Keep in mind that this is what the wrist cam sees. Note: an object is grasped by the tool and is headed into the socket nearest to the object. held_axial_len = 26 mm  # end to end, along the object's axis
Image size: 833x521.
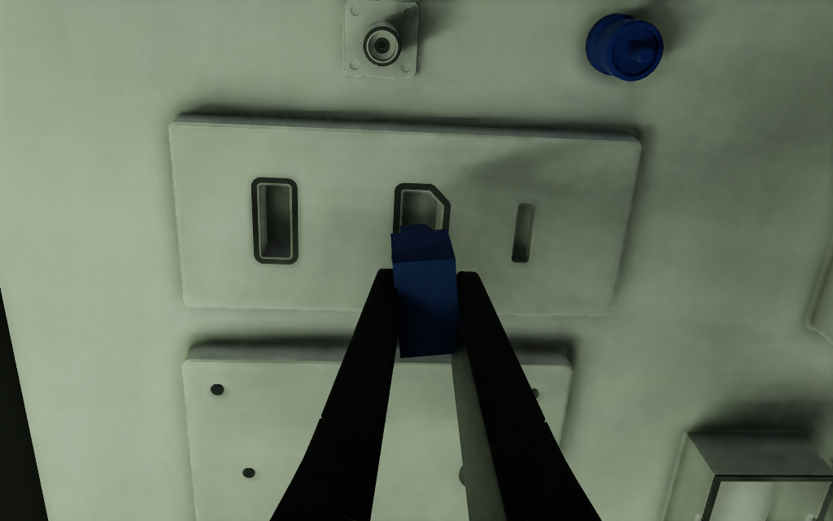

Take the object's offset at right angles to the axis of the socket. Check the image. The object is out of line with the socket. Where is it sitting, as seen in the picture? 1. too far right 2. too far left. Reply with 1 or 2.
2
